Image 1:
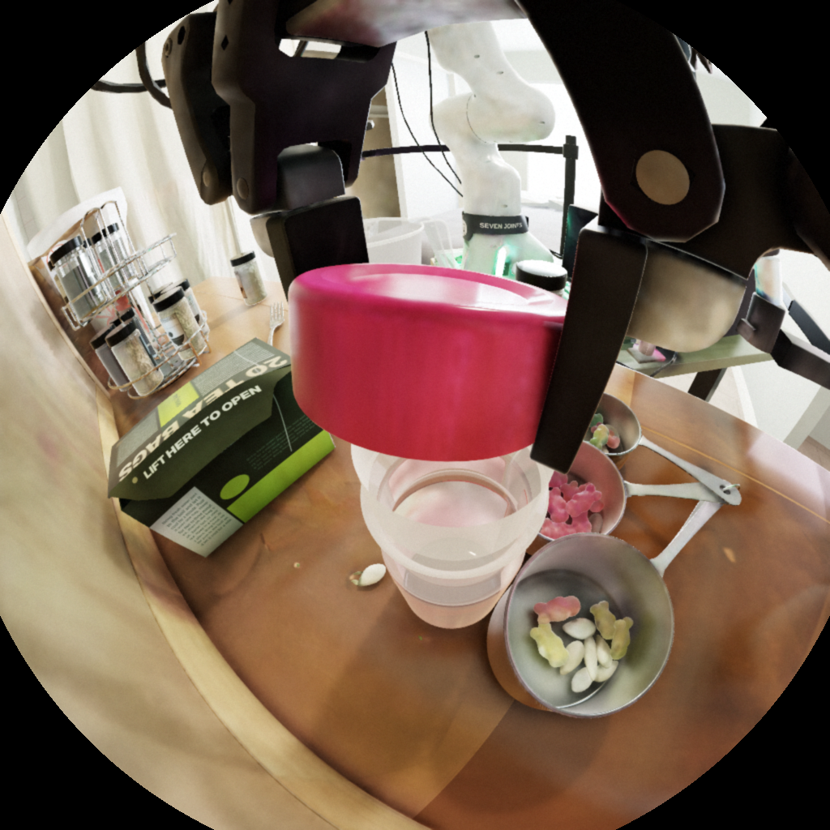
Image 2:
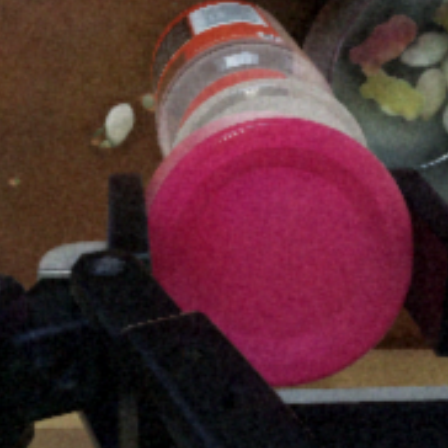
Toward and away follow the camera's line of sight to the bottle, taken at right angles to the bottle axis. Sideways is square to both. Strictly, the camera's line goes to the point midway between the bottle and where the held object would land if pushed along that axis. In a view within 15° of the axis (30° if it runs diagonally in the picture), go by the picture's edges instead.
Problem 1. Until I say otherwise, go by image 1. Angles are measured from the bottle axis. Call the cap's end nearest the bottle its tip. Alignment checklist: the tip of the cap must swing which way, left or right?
right
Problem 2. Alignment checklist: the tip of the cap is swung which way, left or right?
left
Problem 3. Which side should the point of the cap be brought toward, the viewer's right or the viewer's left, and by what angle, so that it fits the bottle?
The viewer's right, 10°
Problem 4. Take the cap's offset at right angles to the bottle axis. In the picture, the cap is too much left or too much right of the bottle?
Too much left
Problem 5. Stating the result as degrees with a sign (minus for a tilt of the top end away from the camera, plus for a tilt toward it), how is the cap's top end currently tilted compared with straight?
-13°
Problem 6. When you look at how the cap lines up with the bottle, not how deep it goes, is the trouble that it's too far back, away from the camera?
Yes
